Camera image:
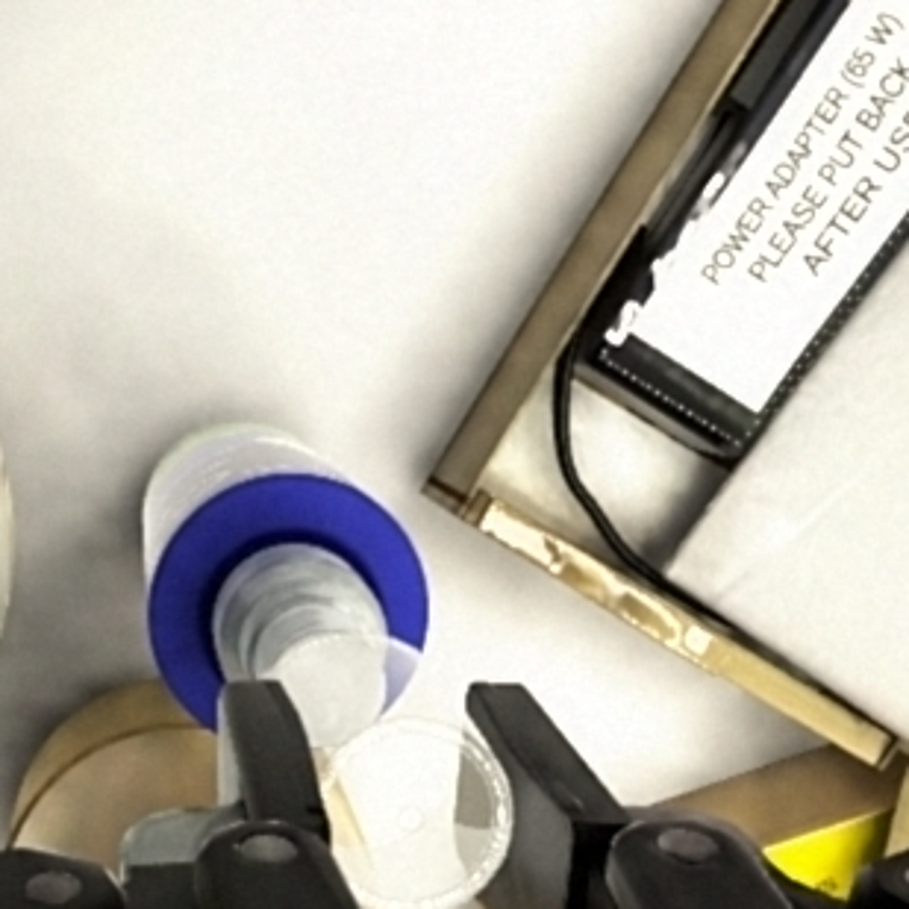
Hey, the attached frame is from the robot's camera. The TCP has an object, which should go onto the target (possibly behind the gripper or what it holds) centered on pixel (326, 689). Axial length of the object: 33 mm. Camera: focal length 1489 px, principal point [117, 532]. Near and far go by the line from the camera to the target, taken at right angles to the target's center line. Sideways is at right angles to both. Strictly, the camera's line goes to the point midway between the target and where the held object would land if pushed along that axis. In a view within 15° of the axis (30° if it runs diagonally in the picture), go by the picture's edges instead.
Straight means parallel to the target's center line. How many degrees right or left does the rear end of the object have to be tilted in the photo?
3° left.
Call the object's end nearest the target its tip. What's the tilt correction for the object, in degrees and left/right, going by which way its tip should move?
3° right
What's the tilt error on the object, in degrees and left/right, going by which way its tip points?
3° left
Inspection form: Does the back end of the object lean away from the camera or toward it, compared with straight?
The back end leans 2° toward the camera.
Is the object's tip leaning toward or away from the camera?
It's leaning away from the camera.
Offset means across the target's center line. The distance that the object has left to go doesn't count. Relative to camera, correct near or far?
Far
